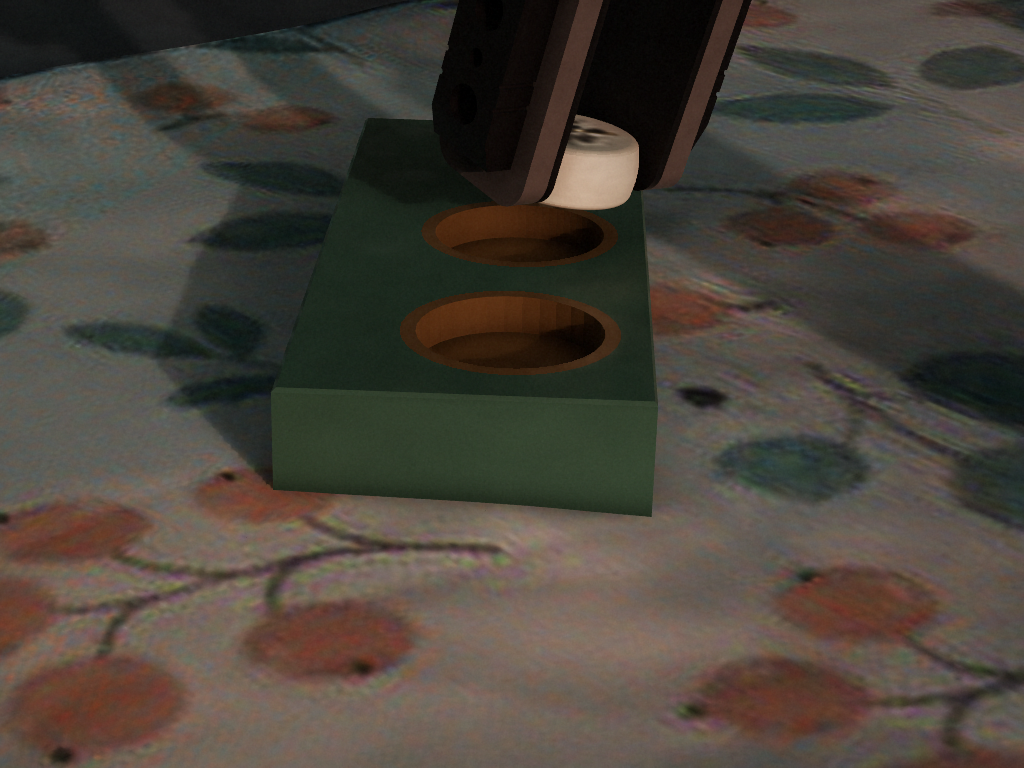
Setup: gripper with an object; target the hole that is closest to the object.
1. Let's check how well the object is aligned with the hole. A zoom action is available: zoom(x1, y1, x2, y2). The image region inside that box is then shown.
zoom(280, 0, 740, 460)
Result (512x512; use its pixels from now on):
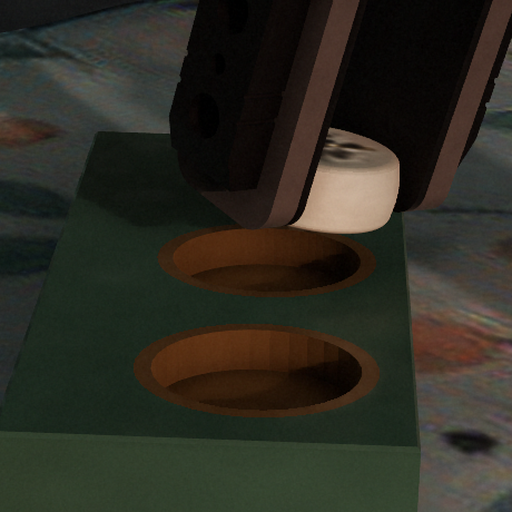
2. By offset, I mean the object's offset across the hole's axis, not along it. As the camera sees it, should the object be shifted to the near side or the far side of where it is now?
the far side
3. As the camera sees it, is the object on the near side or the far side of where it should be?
the near side
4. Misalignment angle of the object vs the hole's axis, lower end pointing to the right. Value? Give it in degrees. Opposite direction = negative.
-8
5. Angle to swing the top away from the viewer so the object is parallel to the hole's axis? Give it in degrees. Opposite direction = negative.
-1
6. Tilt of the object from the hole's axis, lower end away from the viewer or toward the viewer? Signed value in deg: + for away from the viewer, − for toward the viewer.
-1
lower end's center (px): (310, 209)
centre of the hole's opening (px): (266, 258)
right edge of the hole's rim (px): (360, 261)
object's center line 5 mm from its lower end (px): (316, 177)
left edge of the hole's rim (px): (173, 255)
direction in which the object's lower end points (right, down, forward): [-0.16, 0.91, 0.38]
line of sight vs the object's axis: 73°
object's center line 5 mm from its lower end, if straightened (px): (311, 177)
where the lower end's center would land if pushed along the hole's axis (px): (308, 267)
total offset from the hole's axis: 7 mm
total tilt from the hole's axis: 8°
